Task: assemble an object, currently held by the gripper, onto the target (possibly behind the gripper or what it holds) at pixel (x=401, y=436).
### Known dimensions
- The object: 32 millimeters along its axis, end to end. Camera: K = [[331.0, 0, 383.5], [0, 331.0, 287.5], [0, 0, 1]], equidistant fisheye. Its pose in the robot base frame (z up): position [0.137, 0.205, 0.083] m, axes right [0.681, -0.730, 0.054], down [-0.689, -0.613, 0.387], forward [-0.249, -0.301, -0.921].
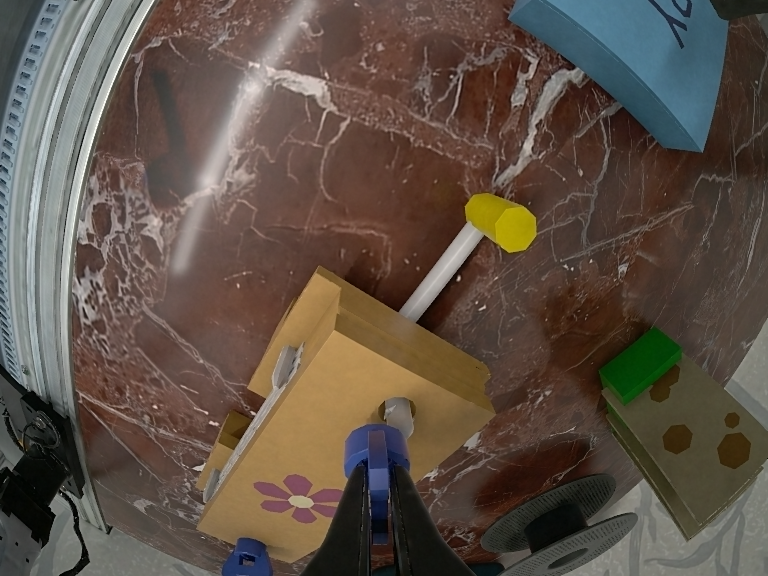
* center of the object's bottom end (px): (375, 445)
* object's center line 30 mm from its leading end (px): (379, 515)
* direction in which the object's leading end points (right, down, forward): [-0.05, -0.30, 0.95]
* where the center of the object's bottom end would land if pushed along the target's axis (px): (375, 442)
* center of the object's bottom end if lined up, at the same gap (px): (401, 438)

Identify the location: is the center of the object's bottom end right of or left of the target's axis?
left

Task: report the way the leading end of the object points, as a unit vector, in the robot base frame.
[-0.07, -0.07, -1.00]

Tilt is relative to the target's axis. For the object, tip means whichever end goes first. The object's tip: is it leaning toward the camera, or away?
away

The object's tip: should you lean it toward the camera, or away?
toward

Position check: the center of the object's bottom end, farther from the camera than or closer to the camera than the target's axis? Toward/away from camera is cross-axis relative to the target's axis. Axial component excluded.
farther

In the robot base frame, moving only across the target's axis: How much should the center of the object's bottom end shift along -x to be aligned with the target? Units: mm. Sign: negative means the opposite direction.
-8.2

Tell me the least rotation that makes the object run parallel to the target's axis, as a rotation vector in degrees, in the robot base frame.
[4, -4, 0]

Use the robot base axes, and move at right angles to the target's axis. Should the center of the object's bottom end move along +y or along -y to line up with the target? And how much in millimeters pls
-y, 4.6 mm
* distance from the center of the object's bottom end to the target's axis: 9.3 mm
